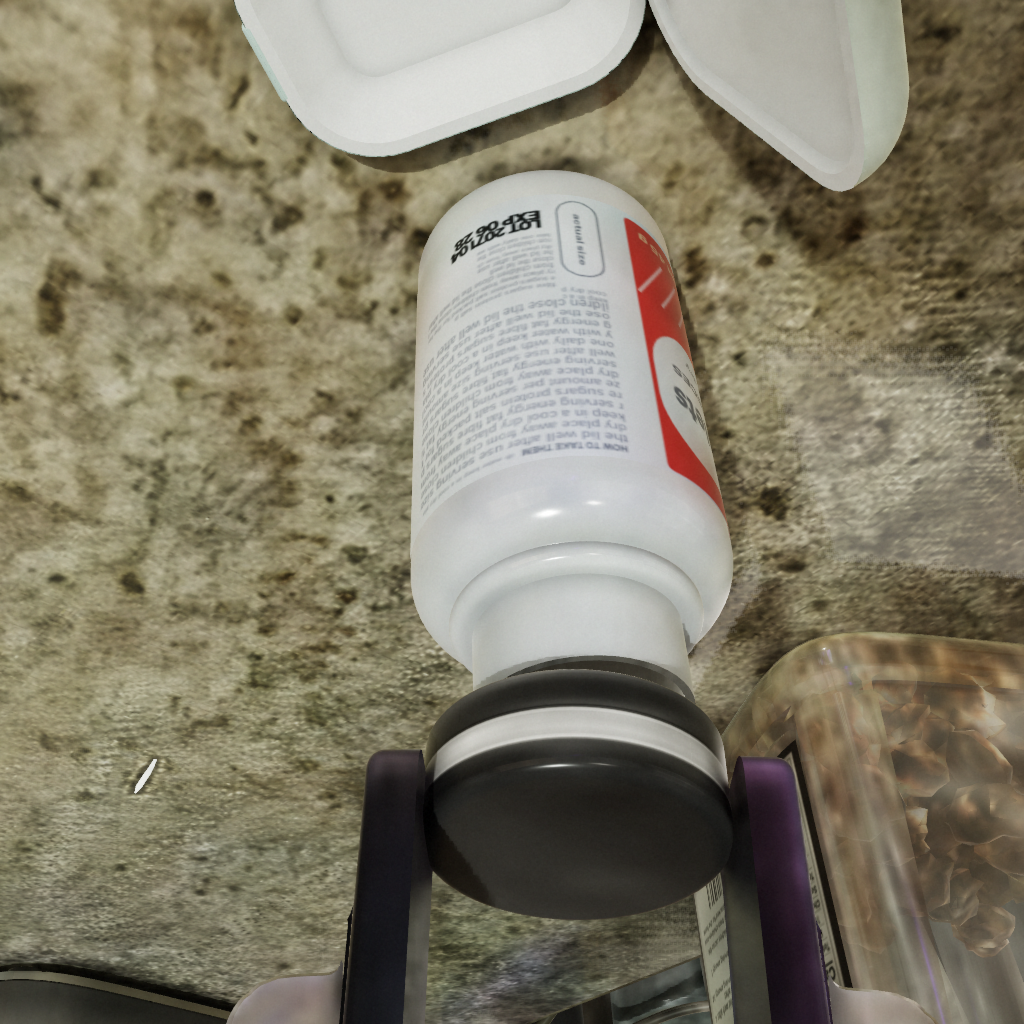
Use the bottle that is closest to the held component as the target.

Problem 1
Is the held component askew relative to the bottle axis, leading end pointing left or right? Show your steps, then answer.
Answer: Leading end at [573, 756]
10 mm back along its center line: [574, 823]
If it were straight, that would be at [579, 825]
The difference has a component of 5.1 px left
At about 7.76 px/mm, that's 5.1 / 7.76 = 0.7 mm
Its tail end leans asin(0.7 / 10) = 4° that way, so its leading end points right
Answer: right

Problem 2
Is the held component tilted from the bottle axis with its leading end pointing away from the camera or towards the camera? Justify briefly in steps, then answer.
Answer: If it were straight, the held component would be seen about 61° from end-on
It's seen about 57° from end-on
Its tail end leans 61 - 57 = 4° towards the camera, so its leading end points away from the camera
Answer: away

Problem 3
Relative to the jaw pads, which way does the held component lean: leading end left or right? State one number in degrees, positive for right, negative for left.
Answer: 0

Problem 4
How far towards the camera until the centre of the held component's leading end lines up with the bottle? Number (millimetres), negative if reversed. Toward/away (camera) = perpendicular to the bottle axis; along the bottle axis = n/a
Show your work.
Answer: Leading end at [573, 756], bottle at [584, 718]
Gap along the axis ≈ 8.1 mm
Pushed straight on, it lands at [569, 704]
Its miss has a component of 15.1 px towards the camera
Scale that way ≈ 3.72 px/mm
Offset = 15.1 / 3.72 = 4.1 mm
Answer: -4.1

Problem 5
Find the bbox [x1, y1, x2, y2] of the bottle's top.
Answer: [474, 656, 696, 771]

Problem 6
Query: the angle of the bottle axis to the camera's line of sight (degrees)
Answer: 59

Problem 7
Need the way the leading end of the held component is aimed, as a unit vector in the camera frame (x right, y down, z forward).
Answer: [0.03, -0.71, 0.70]

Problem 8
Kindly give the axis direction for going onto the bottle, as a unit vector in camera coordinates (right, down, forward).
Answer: [-0.04, -0.75, 0.66]

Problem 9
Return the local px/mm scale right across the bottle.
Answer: 7.0

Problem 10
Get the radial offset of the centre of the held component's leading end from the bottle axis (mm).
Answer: 4.5
